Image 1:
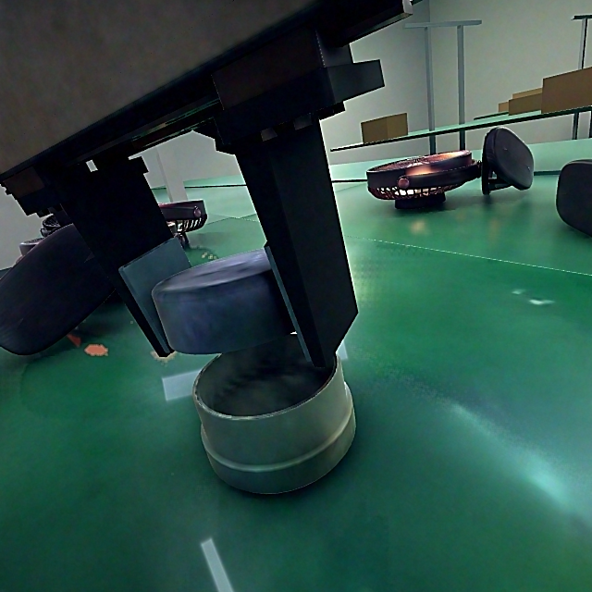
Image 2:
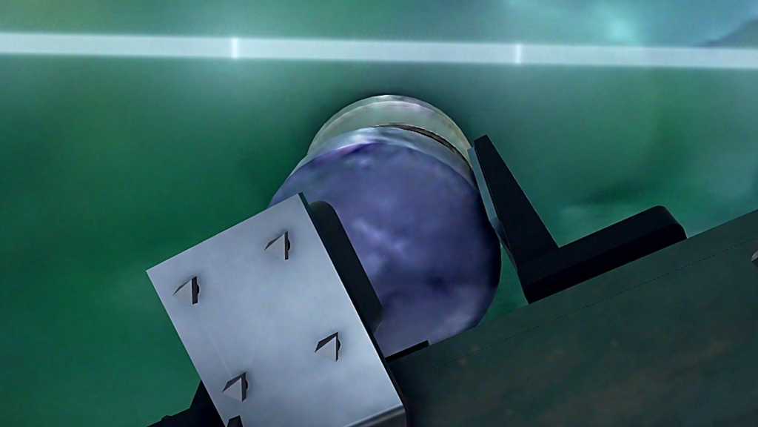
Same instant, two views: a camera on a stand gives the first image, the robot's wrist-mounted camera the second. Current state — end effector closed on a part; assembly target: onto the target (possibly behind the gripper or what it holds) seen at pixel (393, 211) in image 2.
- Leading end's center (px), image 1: (251, 315)
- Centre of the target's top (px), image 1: (266, 369)
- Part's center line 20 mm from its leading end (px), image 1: (237, 265)
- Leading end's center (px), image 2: (383, 235)
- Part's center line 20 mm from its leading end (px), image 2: (376, 265)
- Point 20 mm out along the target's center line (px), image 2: (396, 236)
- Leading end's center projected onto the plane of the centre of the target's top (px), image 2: (381, 208)
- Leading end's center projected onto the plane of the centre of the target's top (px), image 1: (264, 364)
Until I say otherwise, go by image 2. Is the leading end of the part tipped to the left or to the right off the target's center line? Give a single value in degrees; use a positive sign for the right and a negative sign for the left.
+6
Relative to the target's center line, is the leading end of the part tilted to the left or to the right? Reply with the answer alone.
Right
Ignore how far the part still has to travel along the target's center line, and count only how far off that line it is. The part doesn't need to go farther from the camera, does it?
Yes, it does.
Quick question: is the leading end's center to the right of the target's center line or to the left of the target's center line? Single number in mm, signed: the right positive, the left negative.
-3.8
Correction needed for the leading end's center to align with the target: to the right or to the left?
Right
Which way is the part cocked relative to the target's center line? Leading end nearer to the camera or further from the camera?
Further
